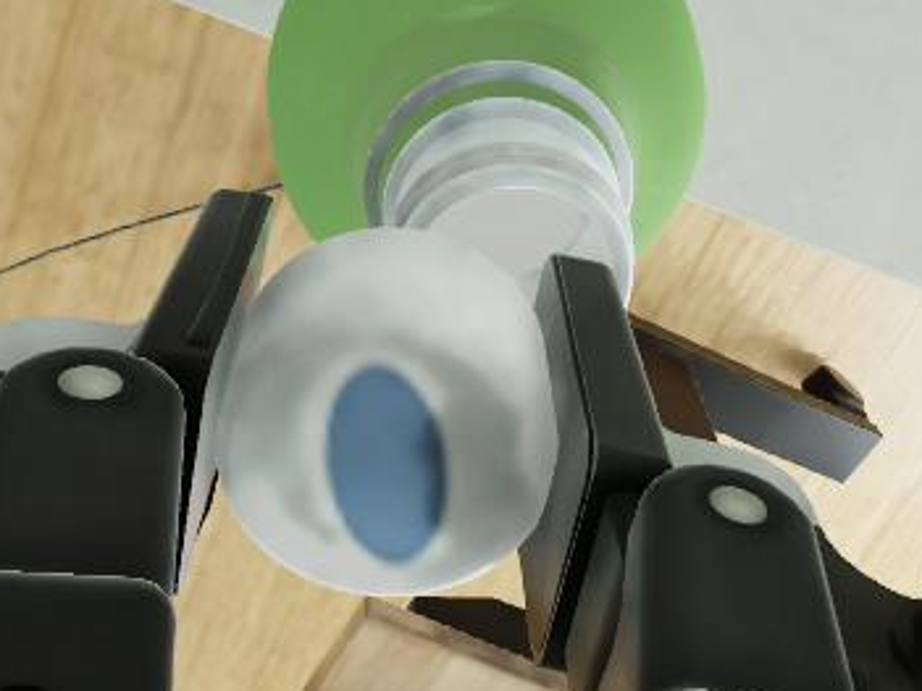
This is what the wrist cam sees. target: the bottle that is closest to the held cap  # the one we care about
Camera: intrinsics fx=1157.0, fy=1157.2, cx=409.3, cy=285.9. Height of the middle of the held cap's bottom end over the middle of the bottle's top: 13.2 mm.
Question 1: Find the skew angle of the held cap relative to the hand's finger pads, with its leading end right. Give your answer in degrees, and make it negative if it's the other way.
0
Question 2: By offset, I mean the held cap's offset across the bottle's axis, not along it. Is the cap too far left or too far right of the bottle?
left
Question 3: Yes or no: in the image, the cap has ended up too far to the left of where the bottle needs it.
Yes
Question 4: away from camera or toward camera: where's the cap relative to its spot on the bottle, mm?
away from camera, 1.7 mm
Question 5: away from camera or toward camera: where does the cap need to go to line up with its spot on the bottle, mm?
toward camera, 1.7 mm
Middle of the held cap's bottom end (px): [392, 367]
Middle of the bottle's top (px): [513, 284]
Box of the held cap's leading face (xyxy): [239, 226, 545, 492]
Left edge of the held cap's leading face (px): [240, 373]
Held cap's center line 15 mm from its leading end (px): [386, 455]
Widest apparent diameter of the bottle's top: 242 px
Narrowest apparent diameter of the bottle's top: 213 px
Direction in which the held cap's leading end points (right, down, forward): [0.02, -0.44, 0.90]
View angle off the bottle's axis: 27 deg
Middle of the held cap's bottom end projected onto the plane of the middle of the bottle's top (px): [395, 303]
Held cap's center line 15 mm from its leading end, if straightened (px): [387, 457]
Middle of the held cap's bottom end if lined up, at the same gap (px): [522, 346]
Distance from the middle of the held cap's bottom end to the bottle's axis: 12.8 mm
